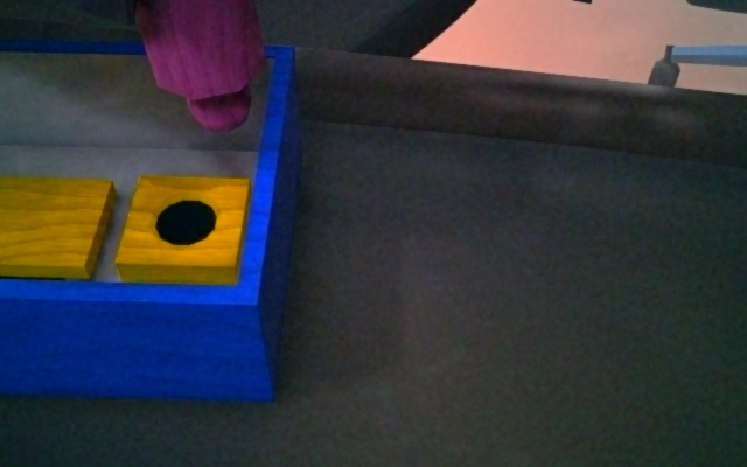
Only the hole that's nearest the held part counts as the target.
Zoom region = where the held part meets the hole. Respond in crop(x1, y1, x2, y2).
crop(10, 0, 440, 430)
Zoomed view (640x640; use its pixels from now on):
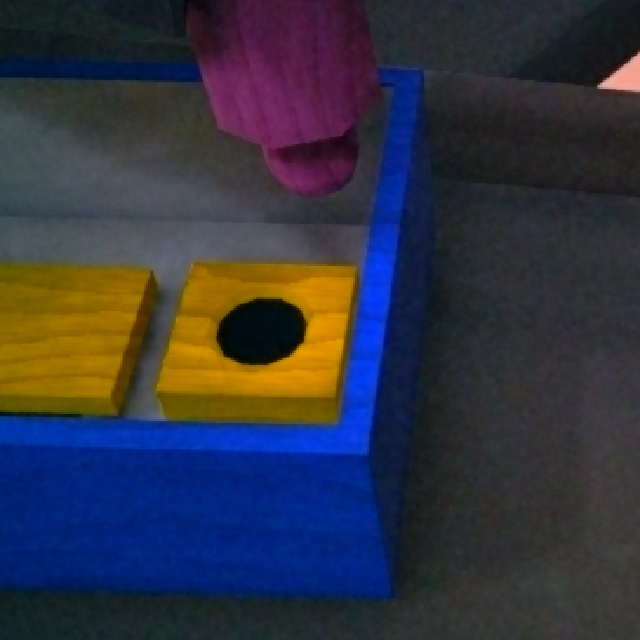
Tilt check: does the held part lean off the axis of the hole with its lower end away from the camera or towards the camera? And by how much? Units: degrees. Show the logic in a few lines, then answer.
Lower end at [319, 175]
20 mm back along its center line: [279, 21]
If it were straight, that would be at [292, 24]
The difference has a component of 5.6 px away from the camera
At about 5.98 px/mm, that's 5.6 / 5.98 = 0.9 mm
Its top leans asin(0.9 / 20) = 3° that way, so its lower end points towards the camera
Answer: towards, 3°
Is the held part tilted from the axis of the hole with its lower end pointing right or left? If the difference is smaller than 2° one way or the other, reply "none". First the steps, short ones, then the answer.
Lower end at [319, 175]
20 mm back along its center line: [279, 21]
If it were straight, that would be at [292, 24]
The difference has a component of 12.4 px left
At about 10.17 px/mm, that's 12.4 / 10.17 = 1.2 mm
Its top leans asin(1.2 / 20) = 3° that way, so its lower end points right
Answer: right
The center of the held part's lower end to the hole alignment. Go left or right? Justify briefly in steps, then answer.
Lower end at [319, 175], hole at [260, 325]
Gap along the axis ≈ 24.4 mm
Pushed straight in, it lands at [343, 318]
Its miss has a component of 82.9 px right
Scale that way ≈ 8.02 px/mm
Offset = 82.9 / 8.02 = 10.3 mm
Answer: left
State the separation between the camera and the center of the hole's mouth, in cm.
15.8 cm
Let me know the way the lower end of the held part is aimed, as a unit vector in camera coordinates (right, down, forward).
[0.06, 0.66, 0.75]
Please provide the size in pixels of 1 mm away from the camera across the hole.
5.9
